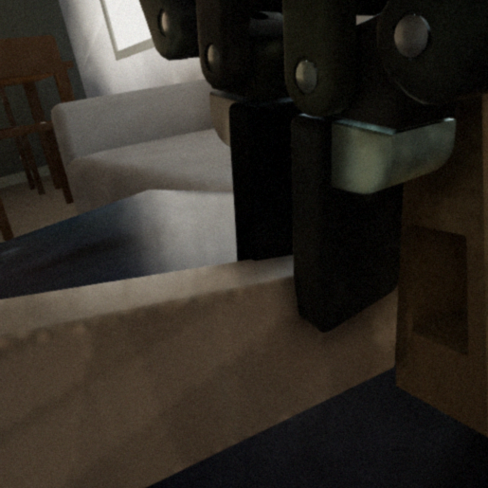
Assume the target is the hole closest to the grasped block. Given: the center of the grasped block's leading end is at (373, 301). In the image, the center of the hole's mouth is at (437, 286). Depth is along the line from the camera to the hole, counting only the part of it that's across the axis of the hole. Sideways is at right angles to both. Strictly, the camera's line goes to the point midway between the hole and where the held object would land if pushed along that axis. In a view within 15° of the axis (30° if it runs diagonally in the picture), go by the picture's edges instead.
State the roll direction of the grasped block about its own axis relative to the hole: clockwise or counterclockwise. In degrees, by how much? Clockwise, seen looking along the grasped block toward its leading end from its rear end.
0°
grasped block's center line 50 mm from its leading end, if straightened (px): (142, 391)
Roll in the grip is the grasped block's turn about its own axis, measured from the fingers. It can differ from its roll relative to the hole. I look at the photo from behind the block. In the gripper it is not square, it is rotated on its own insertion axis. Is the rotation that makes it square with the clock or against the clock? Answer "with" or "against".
with
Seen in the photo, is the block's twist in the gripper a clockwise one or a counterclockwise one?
It's a counterclockwise twist.
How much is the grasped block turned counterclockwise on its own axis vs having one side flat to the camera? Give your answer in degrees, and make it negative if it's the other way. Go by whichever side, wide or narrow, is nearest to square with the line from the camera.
-26
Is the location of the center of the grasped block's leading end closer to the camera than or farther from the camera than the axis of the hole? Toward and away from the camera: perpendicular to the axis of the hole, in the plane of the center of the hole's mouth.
farther
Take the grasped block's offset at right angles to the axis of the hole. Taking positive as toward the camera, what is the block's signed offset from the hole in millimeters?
-14 mm
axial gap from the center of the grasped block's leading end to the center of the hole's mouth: 0.7 cm
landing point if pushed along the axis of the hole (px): (394, 293)
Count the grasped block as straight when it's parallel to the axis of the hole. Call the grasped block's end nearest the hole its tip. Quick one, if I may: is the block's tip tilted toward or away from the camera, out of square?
Away
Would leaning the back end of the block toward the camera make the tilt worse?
Yes
